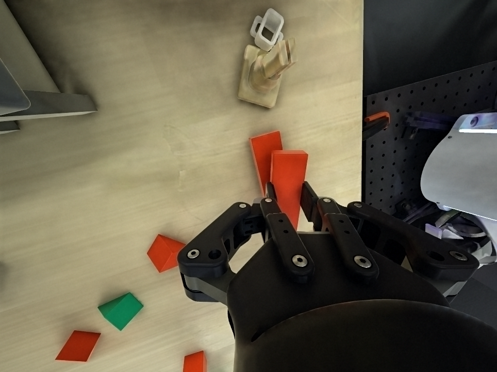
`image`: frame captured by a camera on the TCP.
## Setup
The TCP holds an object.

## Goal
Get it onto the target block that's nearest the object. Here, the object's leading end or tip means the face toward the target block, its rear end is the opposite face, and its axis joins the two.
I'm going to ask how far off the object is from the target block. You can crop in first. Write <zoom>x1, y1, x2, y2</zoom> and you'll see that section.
<zoom>190, 50, 380, 240</zoom>
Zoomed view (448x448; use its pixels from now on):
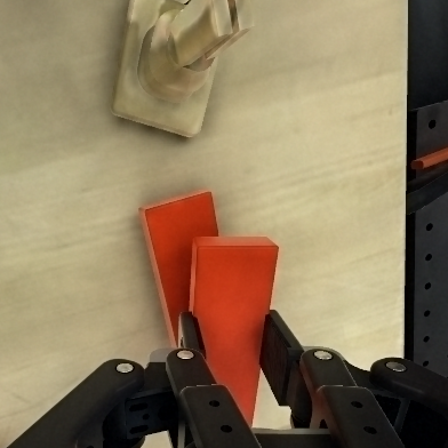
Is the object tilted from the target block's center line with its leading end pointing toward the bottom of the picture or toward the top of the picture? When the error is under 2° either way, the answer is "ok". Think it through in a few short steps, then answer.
Leading end at (220, 336)
10 mm back along its center line: (225, 348)
If it were straight, that would be at (230, 345)
The difference has a component of 2.5 px toward the bottom of the picture
At about 2.23 px/mm, that's 2.5 / 2.23 = 1.1 mm
Its rear end leans asin(1.1 / 10) = 6° that way, so its leading end points toward the top of the picture
=> Up
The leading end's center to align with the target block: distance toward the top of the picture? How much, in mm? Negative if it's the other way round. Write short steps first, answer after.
Leading end at (220, 336), target block at (198, 299)
Gap along the axis ≈ 12.2 mm
Pushed straight on, it lands at (210, 326)
Its miss has a component of 28.3 px toward the bottom of the picture
Scale that way ≈ 2.08 px/mm
Offset = 28.3 / 2.08 = 13.6 mm
=> +13.6
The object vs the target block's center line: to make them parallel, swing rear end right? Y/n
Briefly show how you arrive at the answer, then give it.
Leading end at (220, 336)
10 mm back along its center line: (225, 348)
If it were straight, that would be at (230, 345)
The difference has a component of 4.6 px left
At about 2.28 px/mm, that's 4.6 / 2.28 = 2.0 mm
Its rear end leans asin(2.0 / 10) = 12° that way, so its leading end points right
=> Yes
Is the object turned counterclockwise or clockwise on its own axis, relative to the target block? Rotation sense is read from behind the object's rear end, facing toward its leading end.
Clockwise
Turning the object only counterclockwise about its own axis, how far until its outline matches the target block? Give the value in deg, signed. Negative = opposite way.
+13
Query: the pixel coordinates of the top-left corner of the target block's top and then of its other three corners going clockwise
(143, 209), (212, 189), (244, 373), (187, 392)
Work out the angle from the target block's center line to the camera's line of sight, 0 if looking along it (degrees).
26°
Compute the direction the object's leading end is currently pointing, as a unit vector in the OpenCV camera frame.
[0.00, -0.44, 0.90]
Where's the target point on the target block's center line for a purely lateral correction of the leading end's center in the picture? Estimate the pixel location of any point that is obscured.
(208, 307)
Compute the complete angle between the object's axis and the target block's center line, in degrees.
13°
